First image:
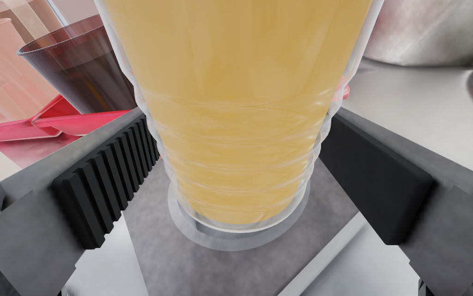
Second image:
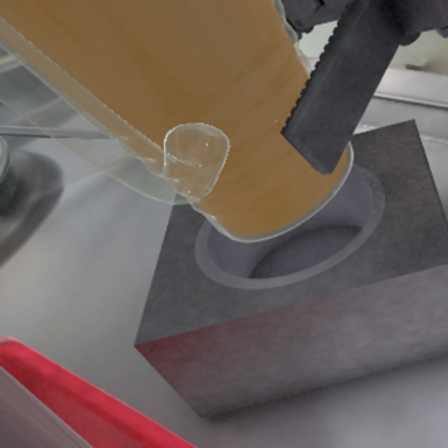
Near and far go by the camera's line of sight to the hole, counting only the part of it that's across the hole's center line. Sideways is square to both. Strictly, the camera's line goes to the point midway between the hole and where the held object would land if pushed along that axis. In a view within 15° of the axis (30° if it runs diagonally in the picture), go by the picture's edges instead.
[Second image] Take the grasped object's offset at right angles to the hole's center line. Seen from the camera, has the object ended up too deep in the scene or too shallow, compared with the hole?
Too deep
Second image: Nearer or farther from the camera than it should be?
farther
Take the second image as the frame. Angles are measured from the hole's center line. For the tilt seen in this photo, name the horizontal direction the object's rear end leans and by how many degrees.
Left, 12°
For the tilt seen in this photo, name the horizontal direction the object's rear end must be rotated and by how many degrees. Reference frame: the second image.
Right, 12°
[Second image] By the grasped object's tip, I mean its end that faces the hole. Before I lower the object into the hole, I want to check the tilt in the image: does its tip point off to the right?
Yes
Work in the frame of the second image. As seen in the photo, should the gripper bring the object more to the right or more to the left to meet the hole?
It should bring it more to the left.
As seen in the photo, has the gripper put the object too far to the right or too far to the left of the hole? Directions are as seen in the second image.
It has put it too far to the right.
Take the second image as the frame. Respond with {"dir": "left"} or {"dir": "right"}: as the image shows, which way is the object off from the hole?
{"dir": "right"}
